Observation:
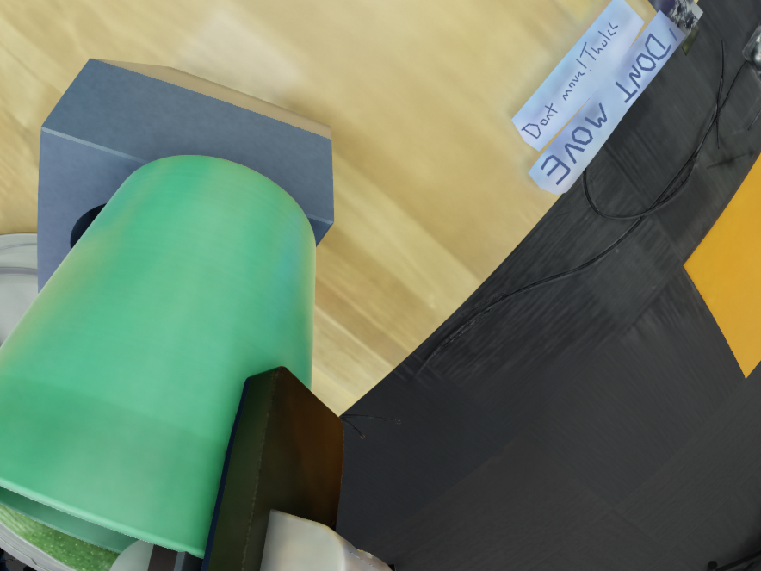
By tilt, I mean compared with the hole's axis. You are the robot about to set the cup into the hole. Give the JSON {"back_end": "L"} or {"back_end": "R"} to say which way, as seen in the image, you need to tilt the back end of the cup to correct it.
{"back_end": "R"}
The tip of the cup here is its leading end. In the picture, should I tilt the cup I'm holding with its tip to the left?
Yes
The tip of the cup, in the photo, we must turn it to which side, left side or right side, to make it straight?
left
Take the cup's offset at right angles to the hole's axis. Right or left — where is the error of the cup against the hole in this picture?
Right
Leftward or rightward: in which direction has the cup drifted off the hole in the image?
Rightward
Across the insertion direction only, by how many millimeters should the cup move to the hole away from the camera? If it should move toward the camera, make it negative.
+30.5 mm
